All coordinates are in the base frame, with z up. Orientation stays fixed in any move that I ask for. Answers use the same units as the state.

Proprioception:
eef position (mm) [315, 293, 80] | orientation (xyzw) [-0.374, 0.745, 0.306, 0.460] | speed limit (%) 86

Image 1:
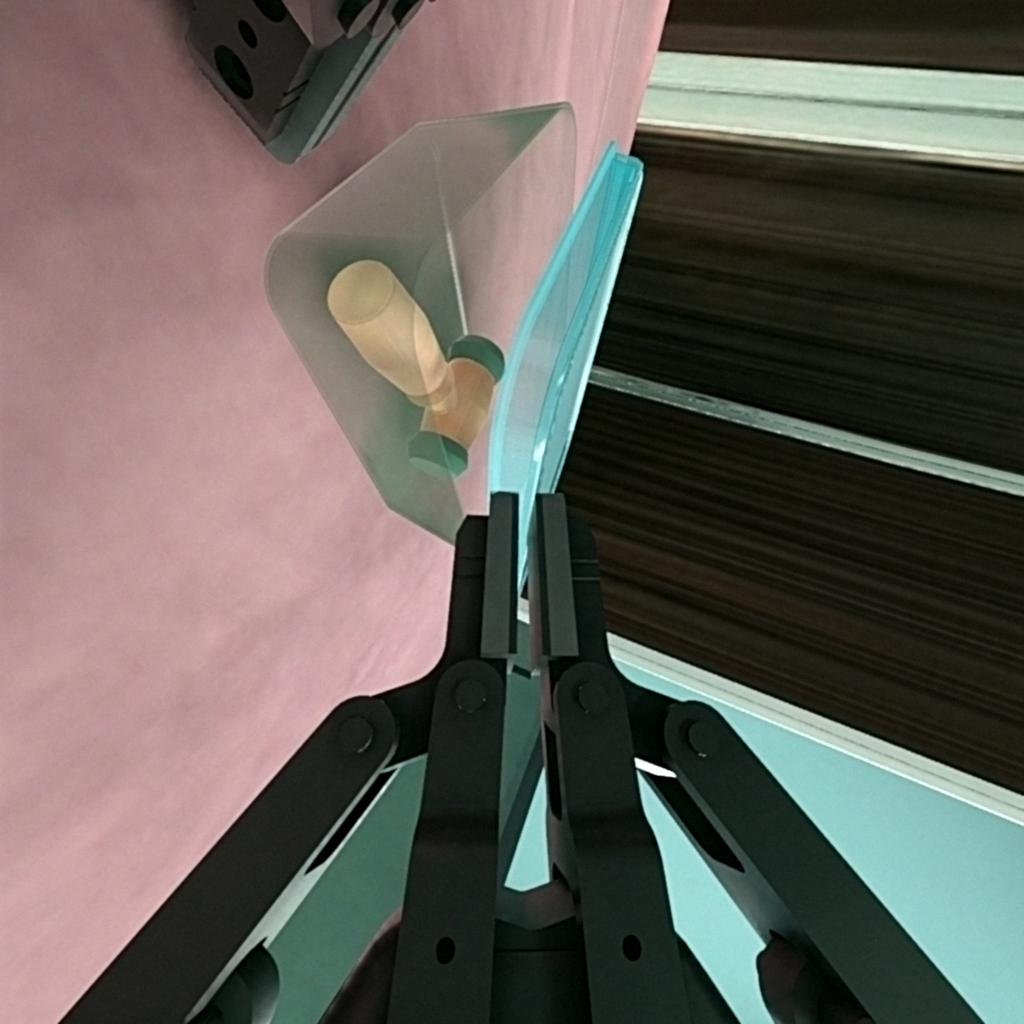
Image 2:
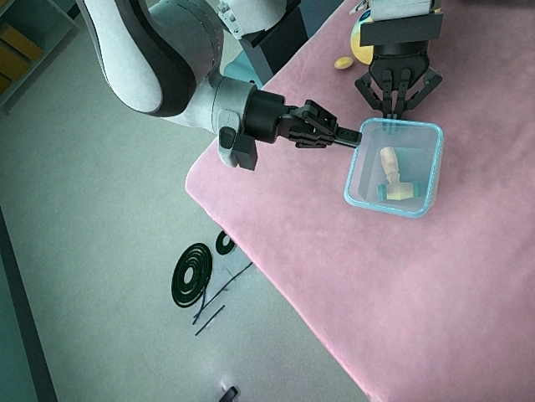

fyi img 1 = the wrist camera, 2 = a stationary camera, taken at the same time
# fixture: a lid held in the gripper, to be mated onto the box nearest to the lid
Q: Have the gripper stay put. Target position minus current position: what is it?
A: [0, 0, 0]
